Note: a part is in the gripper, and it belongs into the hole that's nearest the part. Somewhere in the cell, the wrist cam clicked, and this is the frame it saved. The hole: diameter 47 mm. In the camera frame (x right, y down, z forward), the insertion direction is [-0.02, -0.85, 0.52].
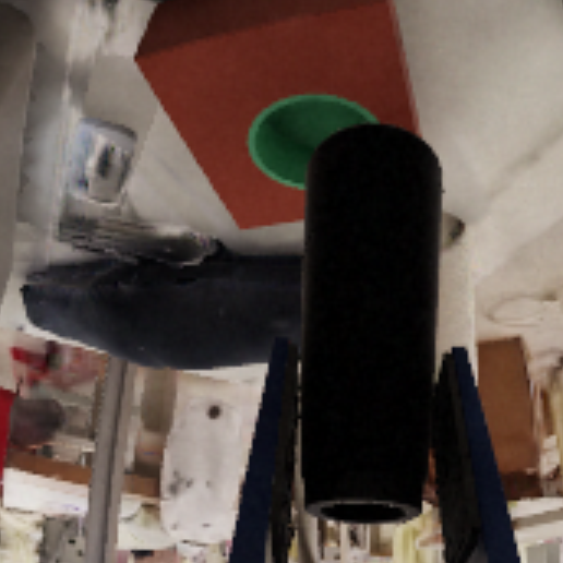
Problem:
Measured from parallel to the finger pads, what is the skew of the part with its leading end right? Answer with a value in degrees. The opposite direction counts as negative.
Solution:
1

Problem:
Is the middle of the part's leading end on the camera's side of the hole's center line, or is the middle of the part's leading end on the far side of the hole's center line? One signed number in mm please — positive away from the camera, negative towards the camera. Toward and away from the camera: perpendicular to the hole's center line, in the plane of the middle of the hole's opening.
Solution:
-10.5

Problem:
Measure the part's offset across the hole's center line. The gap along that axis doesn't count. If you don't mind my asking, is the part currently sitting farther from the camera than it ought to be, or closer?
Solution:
closer

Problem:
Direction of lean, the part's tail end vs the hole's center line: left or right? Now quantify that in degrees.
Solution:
Left, 3 degrees

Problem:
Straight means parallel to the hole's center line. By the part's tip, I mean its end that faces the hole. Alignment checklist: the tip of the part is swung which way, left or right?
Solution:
right

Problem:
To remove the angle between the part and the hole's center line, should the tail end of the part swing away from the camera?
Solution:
Yes

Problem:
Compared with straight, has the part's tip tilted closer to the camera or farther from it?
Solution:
Farther from the camera.

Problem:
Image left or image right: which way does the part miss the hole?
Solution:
Image right

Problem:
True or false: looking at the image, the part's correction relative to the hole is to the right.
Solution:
False

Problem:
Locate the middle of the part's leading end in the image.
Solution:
(374, 169)

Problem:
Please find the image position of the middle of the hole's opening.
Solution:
(317, 146)

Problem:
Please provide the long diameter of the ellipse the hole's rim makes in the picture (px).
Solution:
125 px

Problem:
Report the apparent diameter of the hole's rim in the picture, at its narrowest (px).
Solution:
86 px

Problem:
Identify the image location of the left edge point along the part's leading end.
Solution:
(311, 166)

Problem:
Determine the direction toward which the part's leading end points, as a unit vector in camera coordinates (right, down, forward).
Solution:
[0.03, -0.81, 0.59]

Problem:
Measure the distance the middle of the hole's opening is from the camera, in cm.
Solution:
22.4 cm

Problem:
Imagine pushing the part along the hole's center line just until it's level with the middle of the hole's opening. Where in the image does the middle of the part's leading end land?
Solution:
(373, 126)

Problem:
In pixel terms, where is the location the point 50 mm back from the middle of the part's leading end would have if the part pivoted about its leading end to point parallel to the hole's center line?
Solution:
(379, 297)

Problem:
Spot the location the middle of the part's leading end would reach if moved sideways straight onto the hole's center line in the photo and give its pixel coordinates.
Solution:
(315, 188)
